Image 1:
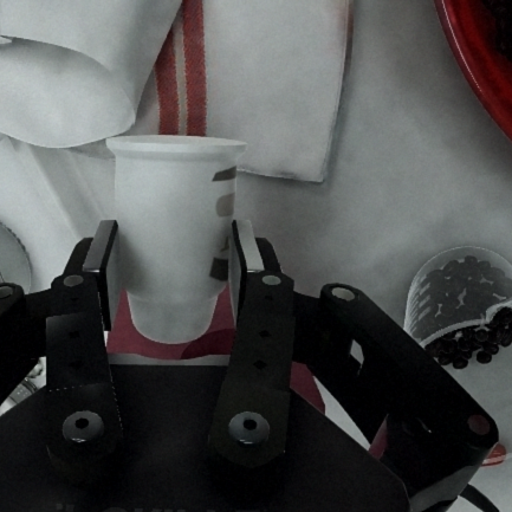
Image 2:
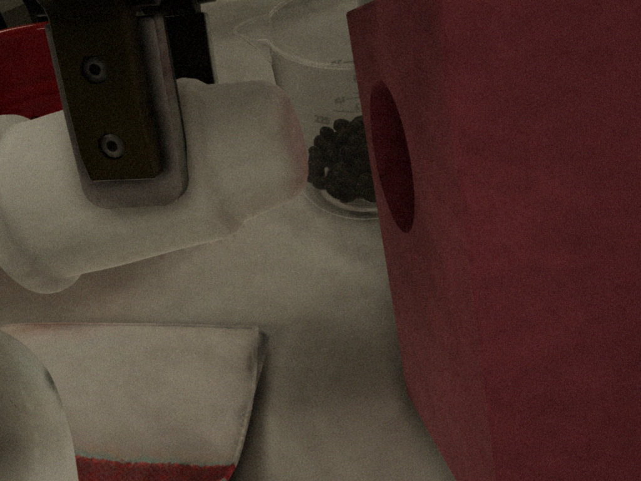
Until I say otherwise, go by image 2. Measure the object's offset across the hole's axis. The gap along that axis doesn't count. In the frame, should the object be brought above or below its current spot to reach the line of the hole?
Below
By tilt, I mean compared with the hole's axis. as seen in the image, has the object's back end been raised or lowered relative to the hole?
it's been lowered.
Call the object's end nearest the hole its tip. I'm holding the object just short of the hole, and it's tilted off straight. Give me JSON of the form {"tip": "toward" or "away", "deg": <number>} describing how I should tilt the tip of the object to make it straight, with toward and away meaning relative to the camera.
{"tip": "away", "deg": 14.3}
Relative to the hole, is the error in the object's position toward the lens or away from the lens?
Toward the lens
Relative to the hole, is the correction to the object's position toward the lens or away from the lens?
Away from the lens
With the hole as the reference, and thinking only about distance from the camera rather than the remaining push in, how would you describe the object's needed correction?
Further from the camera
